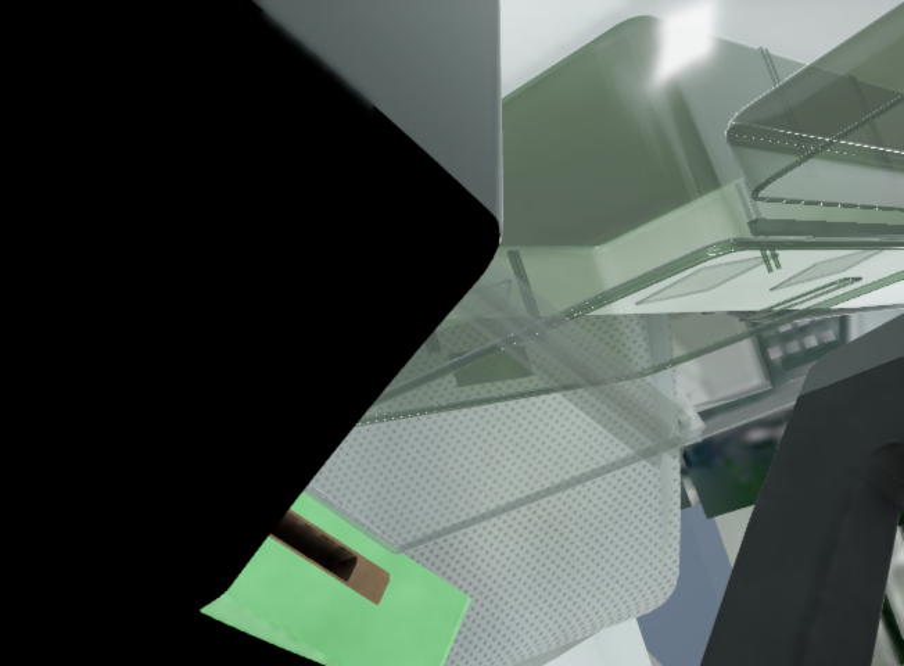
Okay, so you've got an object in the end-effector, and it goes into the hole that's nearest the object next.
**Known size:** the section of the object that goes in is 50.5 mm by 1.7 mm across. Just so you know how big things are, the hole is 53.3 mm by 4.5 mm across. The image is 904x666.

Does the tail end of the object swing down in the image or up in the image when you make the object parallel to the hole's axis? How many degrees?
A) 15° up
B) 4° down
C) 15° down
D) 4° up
B
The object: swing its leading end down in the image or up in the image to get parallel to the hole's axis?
up
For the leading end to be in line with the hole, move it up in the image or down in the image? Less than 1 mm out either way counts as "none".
none
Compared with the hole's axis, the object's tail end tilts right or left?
right
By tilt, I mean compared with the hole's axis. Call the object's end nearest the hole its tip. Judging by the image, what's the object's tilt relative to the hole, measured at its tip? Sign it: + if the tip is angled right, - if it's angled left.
-6°
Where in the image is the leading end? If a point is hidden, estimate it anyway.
(255, 453)
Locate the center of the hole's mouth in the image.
(211, 478)
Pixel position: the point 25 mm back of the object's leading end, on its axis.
(346, 395)
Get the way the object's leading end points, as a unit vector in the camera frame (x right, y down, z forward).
[-0.52, 0.36, 0.78]
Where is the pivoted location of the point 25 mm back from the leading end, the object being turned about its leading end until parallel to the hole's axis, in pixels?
(328, 407)
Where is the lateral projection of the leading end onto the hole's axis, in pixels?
(254, 451)
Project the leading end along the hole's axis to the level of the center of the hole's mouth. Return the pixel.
(211, 481)
